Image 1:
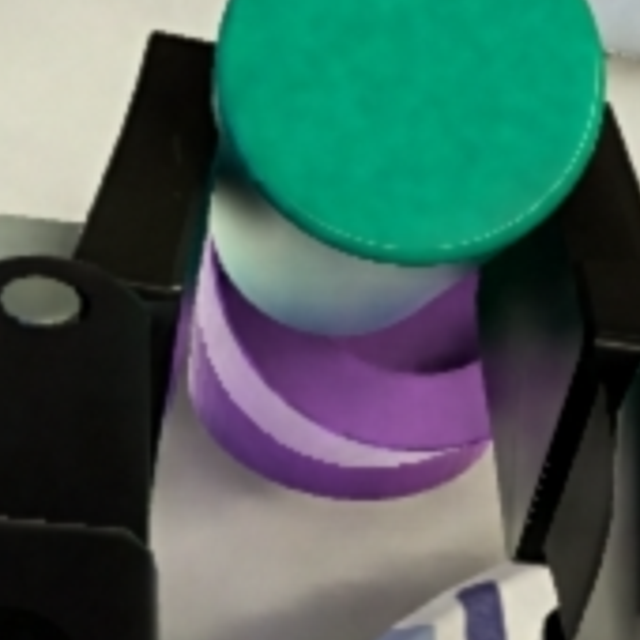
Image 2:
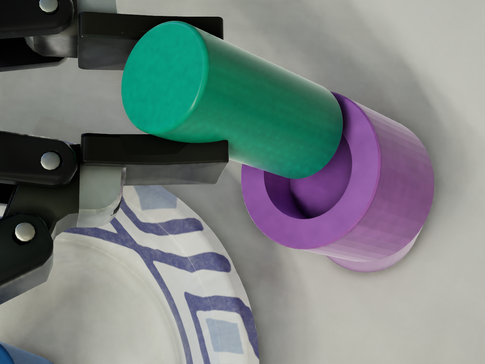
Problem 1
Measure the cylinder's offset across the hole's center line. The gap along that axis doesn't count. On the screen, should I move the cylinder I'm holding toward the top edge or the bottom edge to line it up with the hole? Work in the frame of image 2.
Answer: bottom

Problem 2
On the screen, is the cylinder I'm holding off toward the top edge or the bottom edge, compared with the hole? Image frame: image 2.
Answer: top

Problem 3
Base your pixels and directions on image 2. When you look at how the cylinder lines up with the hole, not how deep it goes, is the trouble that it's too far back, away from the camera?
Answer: Yes

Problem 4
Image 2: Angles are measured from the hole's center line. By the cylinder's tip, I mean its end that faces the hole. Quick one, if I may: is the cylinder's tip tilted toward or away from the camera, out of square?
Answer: Toward

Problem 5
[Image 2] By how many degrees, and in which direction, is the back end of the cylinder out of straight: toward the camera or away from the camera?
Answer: 4°, away from the camera
